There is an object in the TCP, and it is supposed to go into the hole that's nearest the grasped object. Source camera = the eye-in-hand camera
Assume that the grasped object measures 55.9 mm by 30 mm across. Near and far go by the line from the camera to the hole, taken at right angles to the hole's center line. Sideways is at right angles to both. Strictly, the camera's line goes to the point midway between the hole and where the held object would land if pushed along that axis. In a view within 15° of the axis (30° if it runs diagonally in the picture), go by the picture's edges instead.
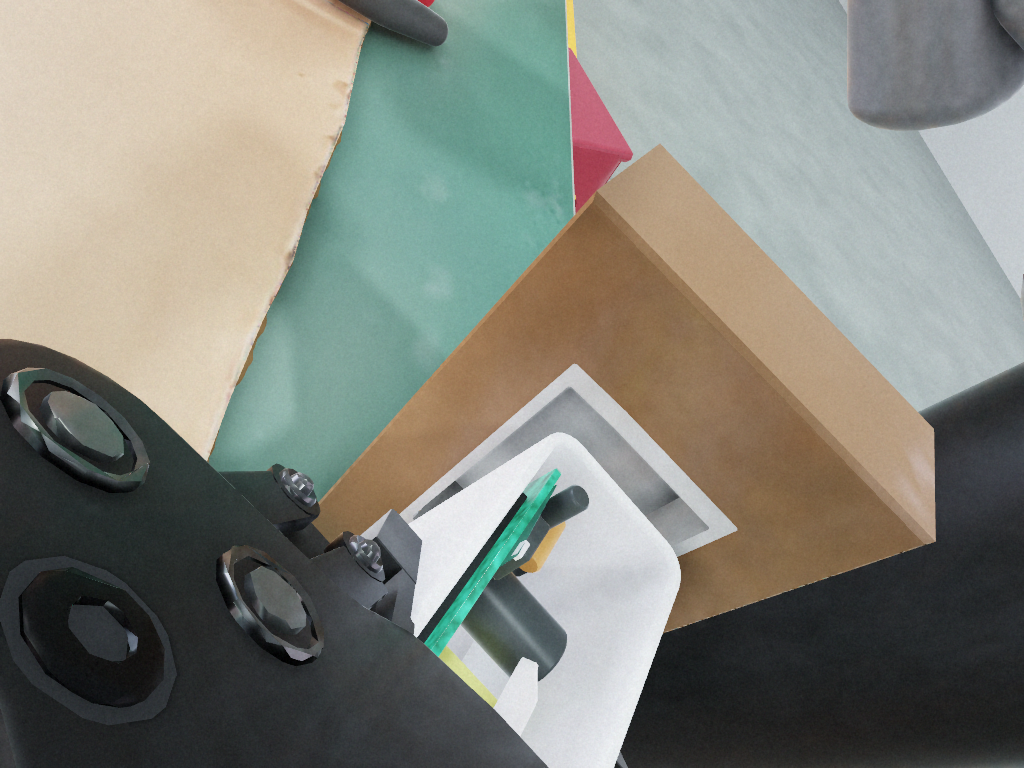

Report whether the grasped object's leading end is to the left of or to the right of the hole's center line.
Left
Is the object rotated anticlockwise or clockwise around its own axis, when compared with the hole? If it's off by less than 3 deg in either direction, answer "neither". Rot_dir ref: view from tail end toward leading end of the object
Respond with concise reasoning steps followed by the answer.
Across its leading end, its midline runs from [465, 490] to [565, 599]
Matched to the hole, that would run from [462, 492] to [568, 598]
So it's rolled about 4° clockwise
So: Clockwise
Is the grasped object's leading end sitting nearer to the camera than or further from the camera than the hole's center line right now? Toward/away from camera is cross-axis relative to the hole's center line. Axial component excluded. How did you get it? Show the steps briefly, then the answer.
Leading end at [515, 545], hole at [536, 521]
Gap along the axis ≈ 4.7 mm
Pushed straight in, it lands at [527, 528]
Its miss has a component of 10.6 px further from the camera
Scale that way ≈ 3.43 px/mm
Offset = 10.6 / 3.43 = 3.1 mm
So: Further
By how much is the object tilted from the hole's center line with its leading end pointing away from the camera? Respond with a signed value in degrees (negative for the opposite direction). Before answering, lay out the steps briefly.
Leading end at [515, 545]
20 mm back along its center line: [458, 631]
If it were straight, that would be at [456, 631]
The difference has a component of 1.4 px nearer to the camera
At about 3.16 px/mm, that's 1.4 / 3.16 = 0.4 mm
Its tail end leans asin(0.4 / 20) = 1° that way, so its leading end points further from the camera
So: +1
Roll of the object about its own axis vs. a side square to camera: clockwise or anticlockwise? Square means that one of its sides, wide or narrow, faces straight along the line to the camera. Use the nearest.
Clockwise
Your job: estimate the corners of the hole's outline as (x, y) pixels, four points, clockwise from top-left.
[410, 517], [570, 384], [711, 527], [512, 619]
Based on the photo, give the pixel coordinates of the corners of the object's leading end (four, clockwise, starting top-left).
[391, 536], [567, 426], [683, 557], [478, 630]
